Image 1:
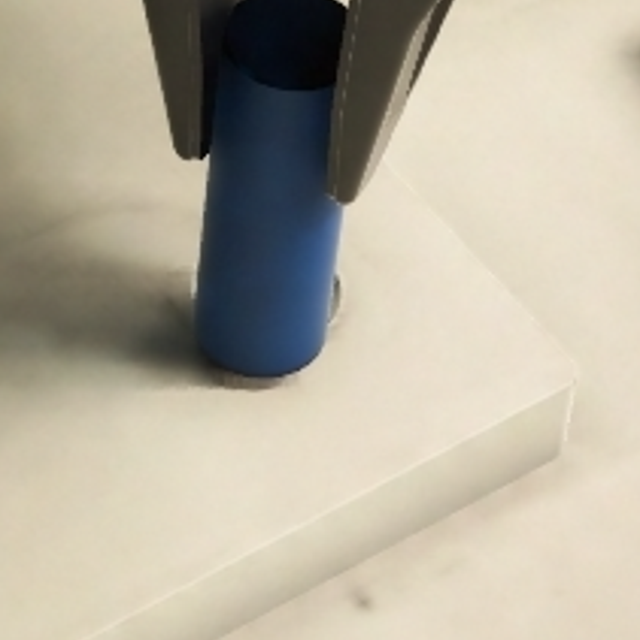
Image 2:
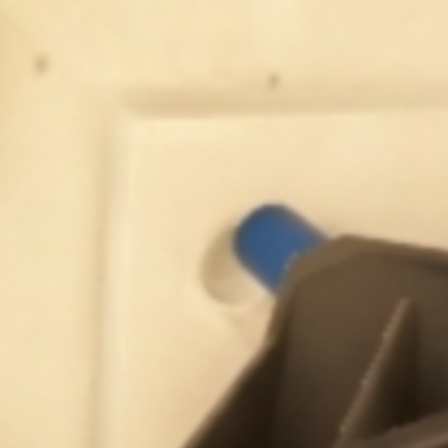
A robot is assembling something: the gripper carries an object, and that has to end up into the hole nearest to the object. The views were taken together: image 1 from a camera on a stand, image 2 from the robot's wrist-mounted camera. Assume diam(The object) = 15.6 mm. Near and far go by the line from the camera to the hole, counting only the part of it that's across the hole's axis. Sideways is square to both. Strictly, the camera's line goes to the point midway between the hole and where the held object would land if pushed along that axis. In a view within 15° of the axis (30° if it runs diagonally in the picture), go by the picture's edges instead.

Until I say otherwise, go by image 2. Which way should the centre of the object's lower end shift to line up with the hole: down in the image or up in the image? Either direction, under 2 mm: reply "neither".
Down
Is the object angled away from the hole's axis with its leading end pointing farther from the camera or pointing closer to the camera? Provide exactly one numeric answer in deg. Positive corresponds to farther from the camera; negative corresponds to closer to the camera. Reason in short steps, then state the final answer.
Leading end at (269,239)
10 mm back along its center line: (289,256)
If it were straight, that would be at (290,256)
The difference has a component of 1.0 px closer to the camera
At about 4.42 px/mm, that's 1.0 / 4.42 = 0.2 mm
Its back end leans asin(0.2 / 10) = 1° that way, so its leading end points farther from the camera
Answer: 1
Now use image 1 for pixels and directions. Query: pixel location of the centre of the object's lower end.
(259,329)
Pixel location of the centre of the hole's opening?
(266,288)
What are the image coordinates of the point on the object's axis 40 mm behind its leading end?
(287,93)
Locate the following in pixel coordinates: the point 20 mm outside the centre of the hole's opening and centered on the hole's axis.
(275,174)
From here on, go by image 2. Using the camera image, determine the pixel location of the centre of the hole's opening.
(241,265)
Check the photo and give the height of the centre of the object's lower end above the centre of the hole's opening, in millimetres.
1.6 mm
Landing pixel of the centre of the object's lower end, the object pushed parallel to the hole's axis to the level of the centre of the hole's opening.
(266,237)
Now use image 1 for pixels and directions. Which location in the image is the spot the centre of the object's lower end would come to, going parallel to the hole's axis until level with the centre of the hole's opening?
(258,338)
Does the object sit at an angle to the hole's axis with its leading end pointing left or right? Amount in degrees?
Left, 1°
